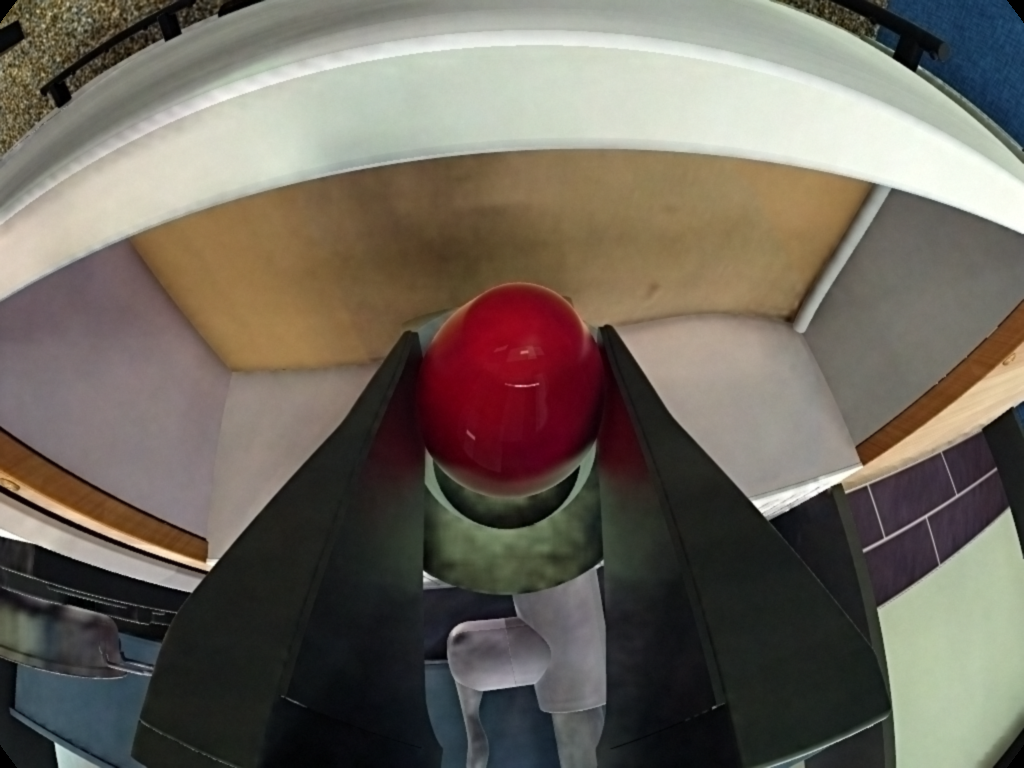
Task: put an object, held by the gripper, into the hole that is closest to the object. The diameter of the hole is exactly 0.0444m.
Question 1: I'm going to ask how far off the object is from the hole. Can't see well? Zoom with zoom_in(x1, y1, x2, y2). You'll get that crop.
zoom_in(300, 280, 620, 600)
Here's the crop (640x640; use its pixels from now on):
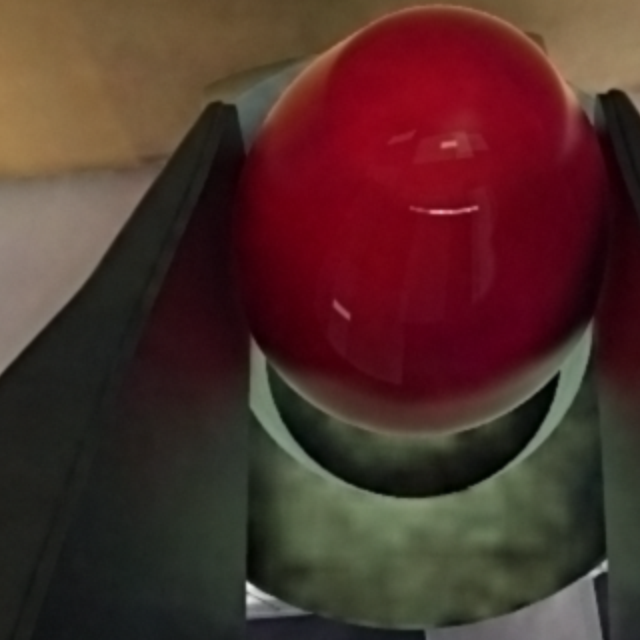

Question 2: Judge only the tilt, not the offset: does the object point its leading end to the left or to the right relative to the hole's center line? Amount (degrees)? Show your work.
Leading end at (414, 267)
30 mm back along its center line: (438, 148)
If it were straight, that would be at (408, 171)
The difference has a component of 30.5 px to the right
At about 11.99 px/mm, that's 30.5 / 11.99 = 2.5 mm
Its back end leans asin(2.5 / 30) = 5° that way, so its leading end points to the left
Final answer: 5 degrees left

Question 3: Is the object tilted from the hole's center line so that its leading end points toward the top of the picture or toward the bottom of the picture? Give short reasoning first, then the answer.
Leading end at (414, 267)
30 mm back along its center line: (438, 148)
If it were straight, that would be at (408, 171)
The difference has a component of 24.6 px toward the top of the picture
At about 11.08 px/mm, that's 24.6 / 11.08 = 2.2 mm
Its back end leans asin(2.2 / 30) = 4° that way, so its leading end points toward the bottom of the picture
Final answer: down

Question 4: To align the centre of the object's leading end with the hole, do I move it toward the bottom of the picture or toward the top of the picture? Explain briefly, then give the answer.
Leading end at (414, 267), hole at (409, 312)
Gap along the axis ≈ 4.9 mm
Pushed straight in, it lands at (414, 278)
Its miss has a component of 34.3 px toward the top of the picture
Scale that way ≈ 8.05 px/mm
Offset = 34.3 / 8.05 = 4.3 mm
Final answer: down

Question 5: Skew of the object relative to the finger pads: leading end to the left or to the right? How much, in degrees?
7 degrees left

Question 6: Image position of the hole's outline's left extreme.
(227, 310)

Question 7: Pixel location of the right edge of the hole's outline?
(593, 310)

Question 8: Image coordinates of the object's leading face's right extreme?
(581, 271)

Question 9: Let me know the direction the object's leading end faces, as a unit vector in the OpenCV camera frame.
[-0.08, 0.40, 0.91]

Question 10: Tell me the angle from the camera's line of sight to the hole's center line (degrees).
12
